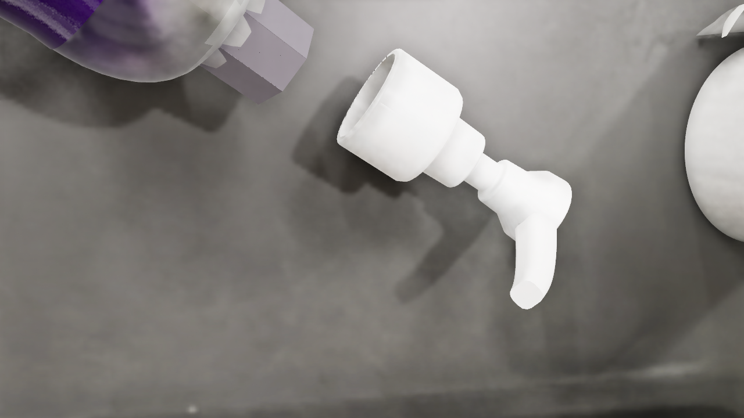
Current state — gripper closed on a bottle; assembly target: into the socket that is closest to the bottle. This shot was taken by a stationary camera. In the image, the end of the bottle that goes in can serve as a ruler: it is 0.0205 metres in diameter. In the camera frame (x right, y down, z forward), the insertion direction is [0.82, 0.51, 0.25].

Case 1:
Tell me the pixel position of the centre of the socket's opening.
[366, 95]

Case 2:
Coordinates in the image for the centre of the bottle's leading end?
[280, 62]

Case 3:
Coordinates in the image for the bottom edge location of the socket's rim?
[340, 136]

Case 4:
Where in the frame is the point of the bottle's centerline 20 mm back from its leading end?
[205, 7]

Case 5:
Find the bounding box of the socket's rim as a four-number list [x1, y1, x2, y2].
[340, 53, 395, 136]

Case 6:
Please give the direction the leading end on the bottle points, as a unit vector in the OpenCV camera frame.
[0.69, 0.43, 0.58]

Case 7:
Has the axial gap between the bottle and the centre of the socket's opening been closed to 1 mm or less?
No

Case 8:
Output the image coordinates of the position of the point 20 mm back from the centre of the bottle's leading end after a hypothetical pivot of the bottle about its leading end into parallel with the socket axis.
[200, 9]

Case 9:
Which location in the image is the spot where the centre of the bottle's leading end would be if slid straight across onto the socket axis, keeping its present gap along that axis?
[290, 44]

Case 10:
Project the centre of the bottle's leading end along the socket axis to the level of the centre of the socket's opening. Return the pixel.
[360, 114]

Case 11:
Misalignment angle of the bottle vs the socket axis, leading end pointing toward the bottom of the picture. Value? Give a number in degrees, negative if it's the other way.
3

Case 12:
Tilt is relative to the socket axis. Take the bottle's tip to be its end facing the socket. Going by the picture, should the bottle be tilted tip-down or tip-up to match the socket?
tip-up

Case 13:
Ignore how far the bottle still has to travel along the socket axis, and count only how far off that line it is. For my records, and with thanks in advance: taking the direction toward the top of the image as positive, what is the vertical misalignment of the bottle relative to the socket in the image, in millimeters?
-5 mm

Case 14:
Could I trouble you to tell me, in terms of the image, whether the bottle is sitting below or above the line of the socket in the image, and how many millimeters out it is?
Below, 5 mm

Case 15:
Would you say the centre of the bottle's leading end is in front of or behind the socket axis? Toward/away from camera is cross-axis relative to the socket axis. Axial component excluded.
In front

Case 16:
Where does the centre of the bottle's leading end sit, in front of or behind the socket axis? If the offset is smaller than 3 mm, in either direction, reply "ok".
In front

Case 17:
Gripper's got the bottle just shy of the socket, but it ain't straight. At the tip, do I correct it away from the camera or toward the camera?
Toward

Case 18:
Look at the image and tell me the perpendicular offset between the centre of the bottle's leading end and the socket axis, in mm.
8 mm

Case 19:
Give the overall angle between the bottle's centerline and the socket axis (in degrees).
21°
